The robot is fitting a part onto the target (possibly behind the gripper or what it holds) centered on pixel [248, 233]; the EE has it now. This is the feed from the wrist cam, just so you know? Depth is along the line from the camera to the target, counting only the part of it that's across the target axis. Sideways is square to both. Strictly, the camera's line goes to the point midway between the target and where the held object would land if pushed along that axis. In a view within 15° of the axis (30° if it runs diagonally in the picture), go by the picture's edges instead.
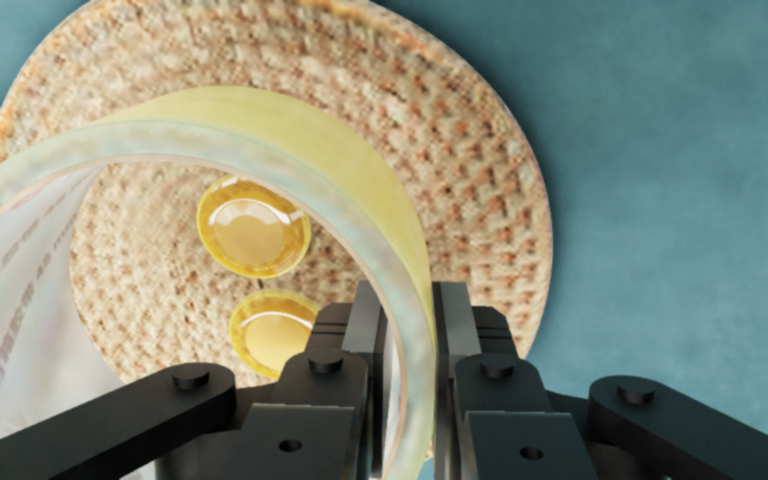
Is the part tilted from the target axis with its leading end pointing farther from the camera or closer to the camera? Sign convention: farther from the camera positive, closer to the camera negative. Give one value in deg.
14
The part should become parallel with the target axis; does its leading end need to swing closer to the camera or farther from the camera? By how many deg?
14° closer
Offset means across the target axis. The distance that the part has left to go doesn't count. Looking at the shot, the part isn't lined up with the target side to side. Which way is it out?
Right
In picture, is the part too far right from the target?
Yes
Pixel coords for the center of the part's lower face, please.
(235, 281)
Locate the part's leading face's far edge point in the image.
(144, 424)
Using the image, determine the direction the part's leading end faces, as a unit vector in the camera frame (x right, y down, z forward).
[0.03, -0.29, 0.96]
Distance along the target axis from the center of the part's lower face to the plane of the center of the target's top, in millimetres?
23 mm
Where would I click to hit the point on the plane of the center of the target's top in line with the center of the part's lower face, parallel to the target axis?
(264, 235)
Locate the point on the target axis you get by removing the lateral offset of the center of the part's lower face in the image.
(218, 279)
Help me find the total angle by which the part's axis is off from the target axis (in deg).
14
